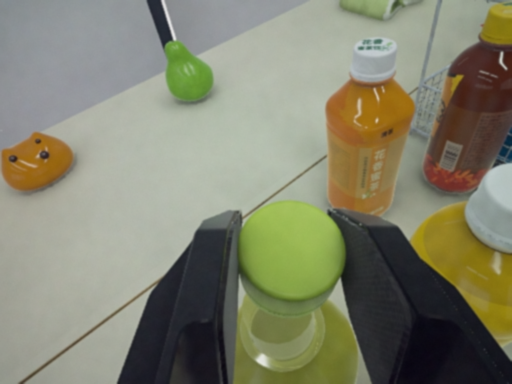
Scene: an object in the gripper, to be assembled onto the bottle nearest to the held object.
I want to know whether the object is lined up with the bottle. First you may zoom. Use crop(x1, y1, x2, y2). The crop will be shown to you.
crop(210, 200, 390, 380)
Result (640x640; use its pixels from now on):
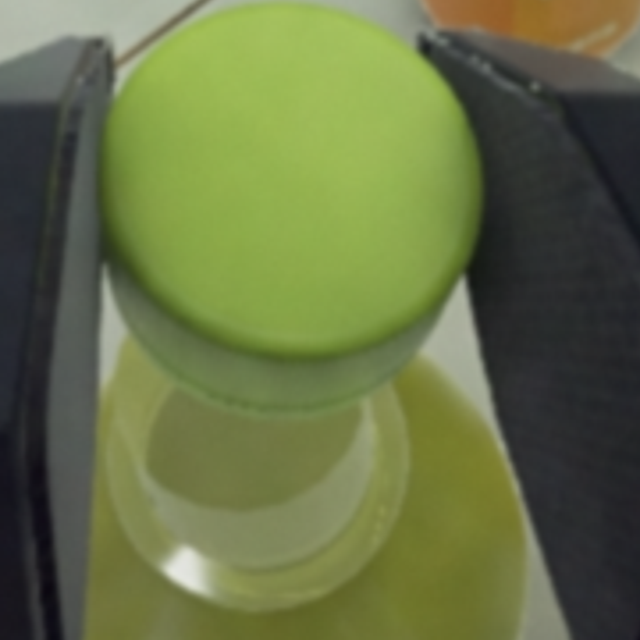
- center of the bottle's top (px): [238, 377]
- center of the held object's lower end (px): [273, 244]
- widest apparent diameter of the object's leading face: 342 px
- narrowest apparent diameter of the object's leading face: 323 px
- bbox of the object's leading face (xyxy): [105, 93, 443, 421]
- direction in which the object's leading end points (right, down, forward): [0.02, 0.55, 0.84]
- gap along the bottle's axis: 15.7 mm
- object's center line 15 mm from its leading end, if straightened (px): [256, 146]
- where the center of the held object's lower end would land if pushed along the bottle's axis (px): [288, 326]

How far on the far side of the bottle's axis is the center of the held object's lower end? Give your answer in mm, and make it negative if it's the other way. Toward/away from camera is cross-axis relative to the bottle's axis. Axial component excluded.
3.9

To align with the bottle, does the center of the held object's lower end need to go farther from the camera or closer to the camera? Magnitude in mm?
closer, 3.9 mm

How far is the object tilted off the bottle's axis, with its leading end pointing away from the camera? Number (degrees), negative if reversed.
11

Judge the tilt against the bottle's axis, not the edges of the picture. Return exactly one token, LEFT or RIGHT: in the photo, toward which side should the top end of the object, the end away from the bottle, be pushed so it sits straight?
LEFT

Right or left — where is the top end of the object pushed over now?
It is pushed over to the right.
